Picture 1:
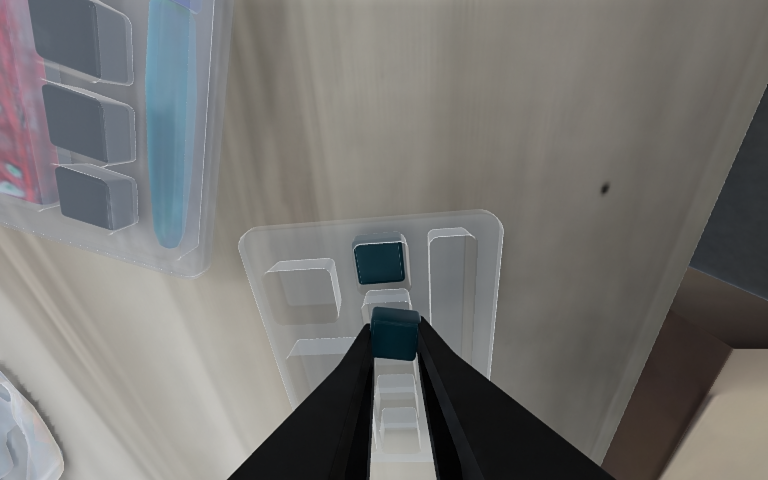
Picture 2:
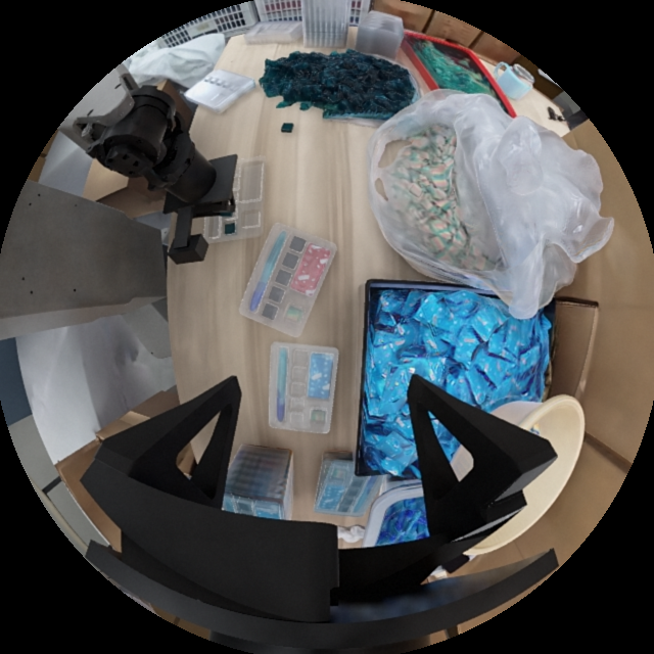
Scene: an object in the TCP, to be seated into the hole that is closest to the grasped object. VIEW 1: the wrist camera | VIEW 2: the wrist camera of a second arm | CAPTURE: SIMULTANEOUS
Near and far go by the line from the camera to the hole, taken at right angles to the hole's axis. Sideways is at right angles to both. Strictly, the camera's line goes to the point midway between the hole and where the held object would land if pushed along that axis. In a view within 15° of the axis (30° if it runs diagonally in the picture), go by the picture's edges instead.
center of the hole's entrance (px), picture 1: (388, 324)
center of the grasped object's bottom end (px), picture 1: (393, 325)
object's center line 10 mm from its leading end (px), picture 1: (394, 342)
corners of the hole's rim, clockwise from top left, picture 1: (360, 304), (412, 301), (414, 343), (366, 345)
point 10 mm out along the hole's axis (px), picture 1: (387, 341)
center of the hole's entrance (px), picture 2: (229, 211)
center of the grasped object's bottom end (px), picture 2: (228, 211)
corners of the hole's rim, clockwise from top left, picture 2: (224, 206), (236, 204), (235, 217), (223, 219)
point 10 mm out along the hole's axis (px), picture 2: (227, 209)
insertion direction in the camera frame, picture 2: [-0.01, -0.13, 0.99]
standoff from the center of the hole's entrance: 1 mm
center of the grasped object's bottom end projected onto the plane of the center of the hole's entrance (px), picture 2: (228, 211)
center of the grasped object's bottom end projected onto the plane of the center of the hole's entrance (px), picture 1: (393, 324)

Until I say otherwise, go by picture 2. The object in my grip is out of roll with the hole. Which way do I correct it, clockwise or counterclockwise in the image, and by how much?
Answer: Counterclockwise, by 11°.

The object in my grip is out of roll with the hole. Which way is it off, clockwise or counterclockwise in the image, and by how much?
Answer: Clockwise, by 11°.

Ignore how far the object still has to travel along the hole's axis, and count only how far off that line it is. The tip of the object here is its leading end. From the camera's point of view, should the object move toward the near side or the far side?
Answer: Toward the near side.

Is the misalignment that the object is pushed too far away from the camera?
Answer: Yes

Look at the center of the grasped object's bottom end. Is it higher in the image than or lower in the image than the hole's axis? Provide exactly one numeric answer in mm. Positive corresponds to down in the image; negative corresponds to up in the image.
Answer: 2

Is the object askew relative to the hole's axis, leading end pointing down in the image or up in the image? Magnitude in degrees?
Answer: up, 2 degrees
